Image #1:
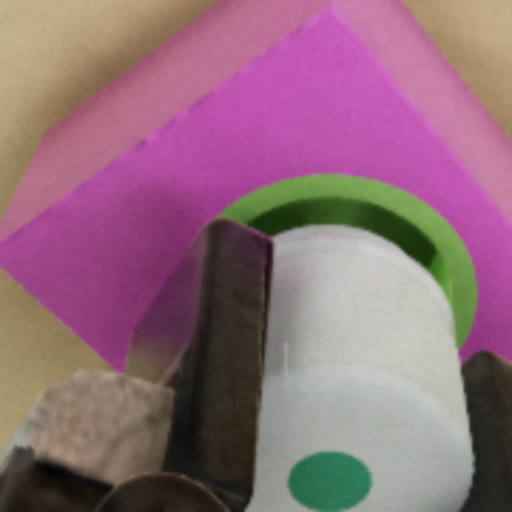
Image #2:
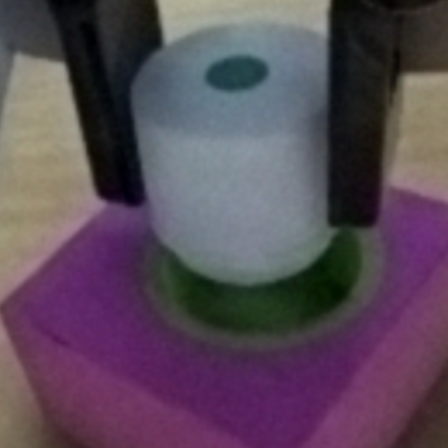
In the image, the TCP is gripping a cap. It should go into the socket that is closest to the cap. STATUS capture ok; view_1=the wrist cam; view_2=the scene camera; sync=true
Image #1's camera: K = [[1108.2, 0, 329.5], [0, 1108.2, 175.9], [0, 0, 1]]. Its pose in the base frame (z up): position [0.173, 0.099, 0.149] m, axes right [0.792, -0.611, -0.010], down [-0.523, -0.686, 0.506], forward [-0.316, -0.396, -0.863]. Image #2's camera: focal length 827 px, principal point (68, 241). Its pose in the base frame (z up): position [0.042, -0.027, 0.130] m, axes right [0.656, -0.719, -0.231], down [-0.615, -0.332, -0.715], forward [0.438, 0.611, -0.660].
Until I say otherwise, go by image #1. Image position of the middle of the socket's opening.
(329, 301)
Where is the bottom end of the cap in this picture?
(326, 309)
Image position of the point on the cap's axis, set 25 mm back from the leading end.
(329, 456)
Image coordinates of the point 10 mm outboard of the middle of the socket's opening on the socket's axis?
(329, 350)
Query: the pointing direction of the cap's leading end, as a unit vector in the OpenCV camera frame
[-0.02, -0.51, 0.86]
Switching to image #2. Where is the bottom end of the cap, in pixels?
(249, 226)
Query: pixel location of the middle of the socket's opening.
(259, 256)
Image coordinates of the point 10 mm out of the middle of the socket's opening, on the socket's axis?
(253, 210)
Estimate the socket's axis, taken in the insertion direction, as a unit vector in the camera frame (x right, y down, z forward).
[0.23, 0.72, 0.66]
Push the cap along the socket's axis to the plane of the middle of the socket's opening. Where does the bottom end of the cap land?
(251, 248)
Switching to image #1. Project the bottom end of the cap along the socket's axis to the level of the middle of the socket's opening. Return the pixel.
(326, 286)
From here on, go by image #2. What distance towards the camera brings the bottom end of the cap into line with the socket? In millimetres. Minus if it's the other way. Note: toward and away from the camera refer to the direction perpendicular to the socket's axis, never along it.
+2.1
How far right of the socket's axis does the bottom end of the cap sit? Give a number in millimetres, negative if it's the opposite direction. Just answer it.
-1.0
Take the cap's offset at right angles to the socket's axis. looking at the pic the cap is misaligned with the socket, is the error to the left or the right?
to the left
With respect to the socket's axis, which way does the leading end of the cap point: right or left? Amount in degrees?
left, 1°
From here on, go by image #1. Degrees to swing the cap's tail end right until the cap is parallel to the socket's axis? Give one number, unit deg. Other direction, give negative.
-1
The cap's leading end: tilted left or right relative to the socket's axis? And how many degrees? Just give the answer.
left, 1°
